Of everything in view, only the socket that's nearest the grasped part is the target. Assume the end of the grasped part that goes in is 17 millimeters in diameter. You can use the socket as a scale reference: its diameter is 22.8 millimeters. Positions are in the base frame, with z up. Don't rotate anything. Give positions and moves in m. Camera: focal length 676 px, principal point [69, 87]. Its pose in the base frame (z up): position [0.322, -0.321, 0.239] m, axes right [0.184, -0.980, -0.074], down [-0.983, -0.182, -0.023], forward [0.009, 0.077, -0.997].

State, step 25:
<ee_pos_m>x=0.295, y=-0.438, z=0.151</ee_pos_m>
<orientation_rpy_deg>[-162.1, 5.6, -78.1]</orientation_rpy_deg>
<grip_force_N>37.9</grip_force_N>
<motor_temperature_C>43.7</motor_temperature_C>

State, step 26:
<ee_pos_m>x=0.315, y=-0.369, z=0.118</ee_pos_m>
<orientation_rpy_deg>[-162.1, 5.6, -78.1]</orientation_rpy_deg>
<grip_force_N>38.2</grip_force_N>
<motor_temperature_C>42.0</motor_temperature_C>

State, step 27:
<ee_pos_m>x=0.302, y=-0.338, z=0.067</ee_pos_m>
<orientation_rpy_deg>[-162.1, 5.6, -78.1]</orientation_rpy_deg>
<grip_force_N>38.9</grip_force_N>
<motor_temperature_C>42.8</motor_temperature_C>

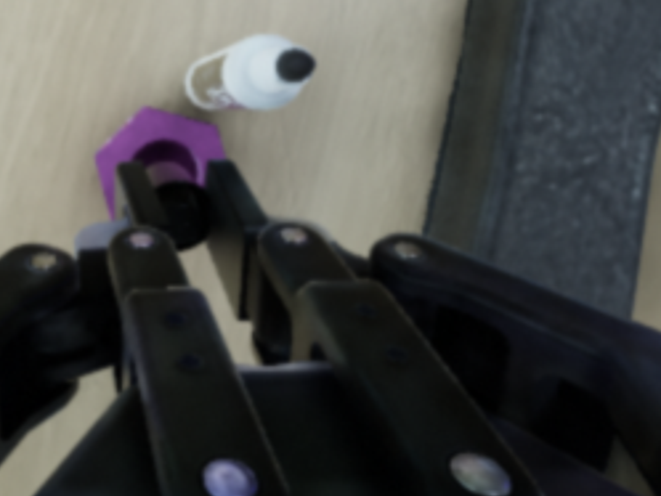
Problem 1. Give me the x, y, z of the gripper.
x=0.302, y=-0.338, z=0.067
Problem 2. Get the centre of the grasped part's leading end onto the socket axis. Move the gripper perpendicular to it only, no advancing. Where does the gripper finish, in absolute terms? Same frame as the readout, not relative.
x=0.303, y=-0.339, z=0.067
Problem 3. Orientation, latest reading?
[-162.1, 5.6, -78.1]
